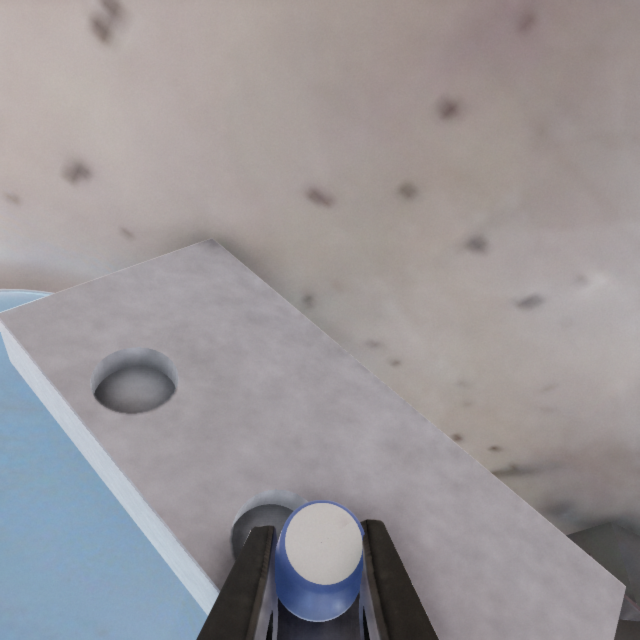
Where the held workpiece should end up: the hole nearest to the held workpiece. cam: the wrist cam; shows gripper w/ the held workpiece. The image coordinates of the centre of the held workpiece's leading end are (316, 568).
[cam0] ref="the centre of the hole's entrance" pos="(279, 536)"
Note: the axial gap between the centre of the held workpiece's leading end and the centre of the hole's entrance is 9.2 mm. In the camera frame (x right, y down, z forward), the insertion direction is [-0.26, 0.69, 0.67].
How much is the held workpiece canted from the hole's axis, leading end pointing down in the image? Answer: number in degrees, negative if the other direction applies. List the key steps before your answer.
Leading end at (316, 568)
10 mm back along its center line: (321, 551)
If it were straight, that would be at (329, 553)
The difference has a component of 0.8 px up in the image
At about 5.32 px/mm, that's 0.8 / 5.32 = 0.2 mm
Its tail end leans asin(0.2 / 10) = 1° that way, so its leading end points down in the image
Final answer: 1
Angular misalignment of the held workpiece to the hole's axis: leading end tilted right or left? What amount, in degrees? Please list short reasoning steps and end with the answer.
Leading end at (316, 568)
10 mm back along its center line: (321, 551)
If it were straight, that would be at (329, 553)
The difference has a component of 8.3 px left
At about 4.8 px/mm, that's 8.3 / 4.8 = 1.7 mm
Its tail end leans asin(1.7 / 10) = 10° that way, so its leading end points right
Final answer: right, 10 degrees
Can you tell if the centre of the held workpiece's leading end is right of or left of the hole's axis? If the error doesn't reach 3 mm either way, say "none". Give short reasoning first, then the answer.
Leading end at (316, 568), hole at (279, 536)
Gap along the axis ≈ 9.2 mm
Pushed straight in, it lands at (306, 580)
Its miss has a component of 29.0 px right
Scale that way ≈ 4.14 px/mm
Offset = 29.0 / 4.14 = 7.0 mm
Final answer: right
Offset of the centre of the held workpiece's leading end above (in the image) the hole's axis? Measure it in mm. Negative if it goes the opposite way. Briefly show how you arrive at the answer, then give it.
Leading end at (316, 568), hole at (279, 536)
Gap along the axis ≈ 9.2 mm
Pushed straight in, it lands at (306, 580)
Its miss has a component of 41.3 px down in the image
Scale that way ≈ 4.58 px/mm
Offset = 41.3 / 4.58 = 9.0 mm
Final answer: -9.0
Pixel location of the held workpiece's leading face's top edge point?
(317, 522)
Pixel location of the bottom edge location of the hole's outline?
(275, 592)
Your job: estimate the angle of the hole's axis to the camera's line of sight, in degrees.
22 degrees
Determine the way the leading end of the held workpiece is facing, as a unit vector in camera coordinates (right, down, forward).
[-0.09, 0.72, 0.69]
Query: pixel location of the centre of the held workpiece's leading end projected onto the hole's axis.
(287, 522)
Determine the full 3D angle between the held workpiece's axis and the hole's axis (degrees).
10 degrees
